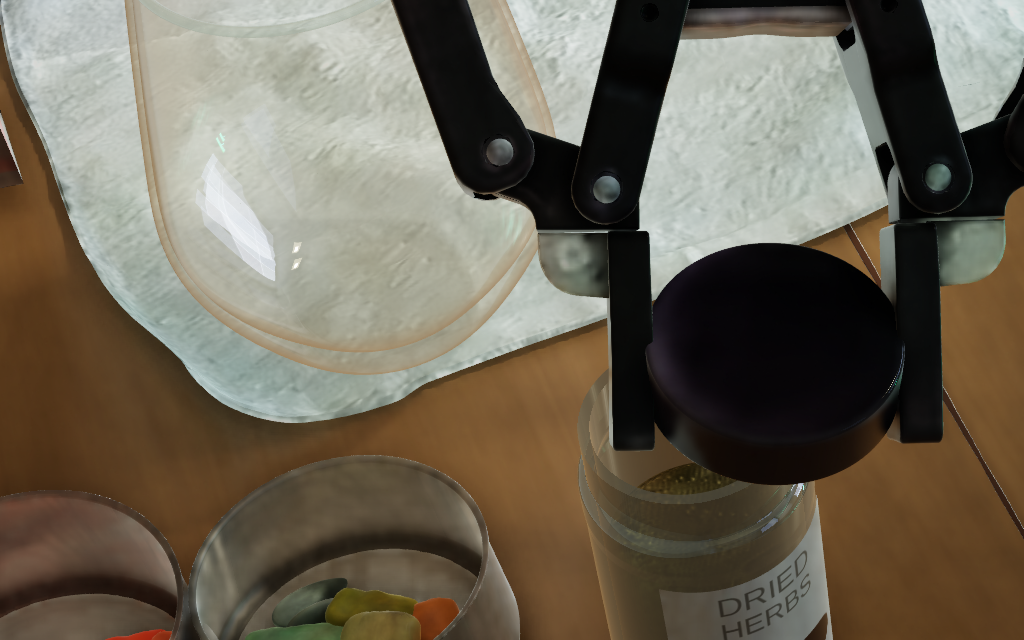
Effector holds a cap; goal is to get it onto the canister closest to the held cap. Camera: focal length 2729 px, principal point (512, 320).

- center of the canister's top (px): (686, 418)
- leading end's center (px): (771, 382)
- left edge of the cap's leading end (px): (643, 390)
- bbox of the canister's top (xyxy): [579, 338, 795, 503]
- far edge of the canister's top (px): (676, 338)
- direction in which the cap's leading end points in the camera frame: [0.02, 0.63, 0.77]
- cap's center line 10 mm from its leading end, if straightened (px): (766, 343)
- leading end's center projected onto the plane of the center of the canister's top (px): (773, 402)

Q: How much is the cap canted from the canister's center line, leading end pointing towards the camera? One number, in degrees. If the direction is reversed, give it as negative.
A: -5

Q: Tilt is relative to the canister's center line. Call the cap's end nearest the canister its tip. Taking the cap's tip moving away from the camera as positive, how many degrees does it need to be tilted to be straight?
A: -5°

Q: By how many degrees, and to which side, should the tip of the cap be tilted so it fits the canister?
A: 7° to the right

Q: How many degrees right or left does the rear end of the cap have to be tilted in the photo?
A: 7° left.

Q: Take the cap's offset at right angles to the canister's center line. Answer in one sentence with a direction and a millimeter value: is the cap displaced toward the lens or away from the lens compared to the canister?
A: It is displaced 0.9 mm away from the lens.

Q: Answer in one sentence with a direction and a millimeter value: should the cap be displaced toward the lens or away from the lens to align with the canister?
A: It should be displaced 0.9 mm toward the lens.
